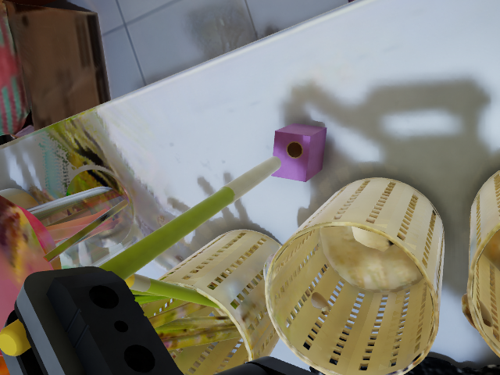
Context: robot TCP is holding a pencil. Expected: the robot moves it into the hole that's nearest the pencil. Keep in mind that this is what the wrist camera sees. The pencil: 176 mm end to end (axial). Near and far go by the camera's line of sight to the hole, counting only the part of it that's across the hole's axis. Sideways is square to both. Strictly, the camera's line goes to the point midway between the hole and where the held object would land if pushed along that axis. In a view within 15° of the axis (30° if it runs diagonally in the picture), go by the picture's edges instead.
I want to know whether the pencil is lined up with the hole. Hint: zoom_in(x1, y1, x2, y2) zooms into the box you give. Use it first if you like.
zoom_in(210, 110, 320, 220)
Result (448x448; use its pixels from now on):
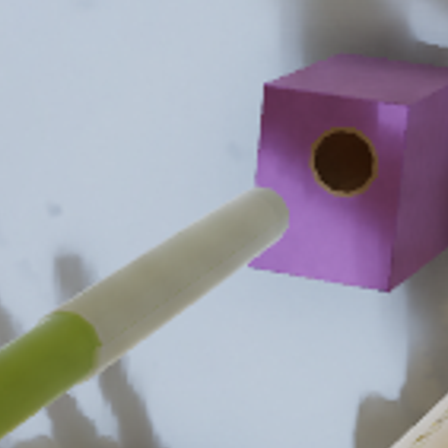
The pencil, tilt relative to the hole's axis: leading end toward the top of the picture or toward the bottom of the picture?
up
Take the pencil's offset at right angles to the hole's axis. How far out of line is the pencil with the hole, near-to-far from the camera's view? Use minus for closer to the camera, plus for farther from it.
-4.9 mm
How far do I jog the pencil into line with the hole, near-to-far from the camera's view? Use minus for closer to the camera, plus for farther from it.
+4.9 mm
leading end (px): [265, 212]
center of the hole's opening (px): [343, 161]
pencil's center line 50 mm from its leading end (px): [114, 315]
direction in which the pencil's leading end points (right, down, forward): [0.36, -0.26, 0.90]
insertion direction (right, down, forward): [0.38, -0.23, 0.89]
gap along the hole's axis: 46.7 mm
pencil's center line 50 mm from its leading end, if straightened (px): [101, 304]
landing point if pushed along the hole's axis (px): [374, 151]
